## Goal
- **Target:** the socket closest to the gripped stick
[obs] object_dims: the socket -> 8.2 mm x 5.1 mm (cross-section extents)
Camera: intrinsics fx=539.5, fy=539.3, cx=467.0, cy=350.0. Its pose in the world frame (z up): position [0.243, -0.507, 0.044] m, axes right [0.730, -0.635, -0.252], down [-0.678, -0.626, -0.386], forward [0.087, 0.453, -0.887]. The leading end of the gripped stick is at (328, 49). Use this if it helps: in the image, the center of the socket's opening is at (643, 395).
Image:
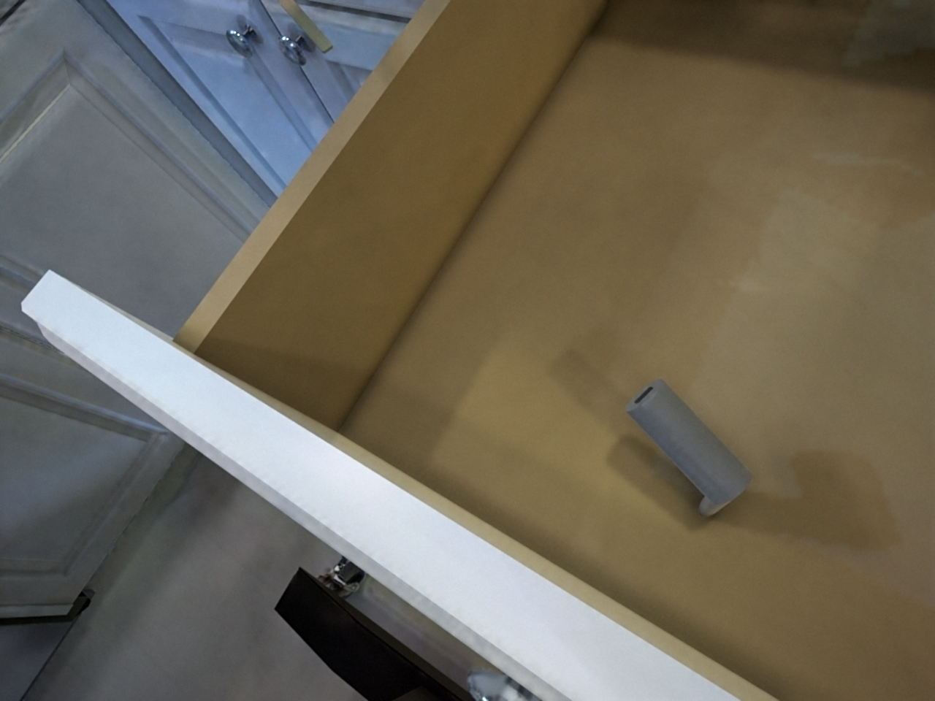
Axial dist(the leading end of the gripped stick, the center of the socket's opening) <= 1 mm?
No
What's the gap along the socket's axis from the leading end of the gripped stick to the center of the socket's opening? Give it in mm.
163.6 mm
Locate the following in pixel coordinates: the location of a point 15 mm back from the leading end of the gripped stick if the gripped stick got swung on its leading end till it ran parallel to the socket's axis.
(300, 19)
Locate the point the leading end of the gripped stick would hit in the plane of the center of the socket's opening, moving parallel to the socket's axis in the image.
(647, 387)
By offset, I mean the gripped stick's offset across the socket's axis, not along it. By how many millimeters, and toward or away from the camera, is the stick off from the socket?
4.7 mm away from the camera.
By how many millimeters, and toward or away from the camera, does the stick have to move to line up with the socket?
4.7 mm toward the camera.
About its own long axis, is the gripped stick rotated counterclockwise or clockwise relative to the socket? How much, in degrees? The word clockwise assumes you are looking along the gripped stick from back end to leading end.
Can't tell exactly from this view: probably between 4° clockwise and 28° counterclockwise. I'd look again from closer, or from another side.
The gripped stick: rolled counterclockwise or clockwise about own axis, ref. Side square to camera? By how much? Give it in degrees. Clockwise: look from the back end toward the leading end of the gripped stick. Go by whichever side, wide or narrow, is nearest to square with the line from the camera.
Can't tell exactly from this view: somewhere between 3° counterclockwise and 36° counterclockwise. A closer look or another angle would help.
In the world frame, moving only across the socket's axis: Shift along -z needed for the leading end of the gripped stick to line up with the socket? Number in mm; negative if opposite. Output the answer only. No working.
-3.4
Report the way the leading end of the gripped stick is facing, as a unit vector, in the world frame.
[-0.07, -0.94, -0.35]
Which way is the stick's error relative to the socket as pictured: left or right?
Right
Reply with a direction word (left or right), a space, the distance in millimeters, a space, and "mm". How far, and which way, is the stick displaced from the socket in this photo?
right 2.9 mm
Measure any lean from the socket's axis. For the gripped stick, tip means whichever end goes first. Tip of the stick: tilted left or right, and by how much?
Left by 2°
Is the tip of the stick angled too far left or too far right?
Too far left
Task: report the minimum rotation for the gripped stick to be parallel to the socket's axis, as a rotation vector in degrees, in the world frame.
[5, -2, 3]
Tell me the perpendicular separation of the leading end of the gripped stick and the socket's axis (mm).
5.5
